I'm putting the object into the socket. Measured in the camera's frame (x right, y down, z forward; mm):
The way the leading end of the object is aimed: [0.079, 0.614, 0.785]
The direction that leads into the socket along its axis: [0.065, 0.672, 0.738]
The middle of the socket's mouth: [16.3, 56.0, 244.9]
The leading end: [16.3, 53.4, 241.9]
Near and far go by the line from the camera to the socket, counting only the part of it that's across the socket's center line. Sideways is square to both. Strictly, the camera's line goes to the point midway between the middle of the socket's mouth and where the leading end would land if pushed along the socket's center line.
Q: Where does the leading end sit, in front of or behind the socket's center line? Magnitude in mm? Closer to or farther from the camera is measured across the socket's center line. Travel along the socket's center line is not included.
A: 0.1 mm in front
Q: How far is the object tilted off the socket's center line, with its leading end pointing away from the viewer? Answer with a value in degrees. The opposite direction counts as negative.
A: 4
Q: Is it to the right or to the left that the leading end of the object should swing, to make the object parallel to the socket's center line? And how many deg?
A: 1° left
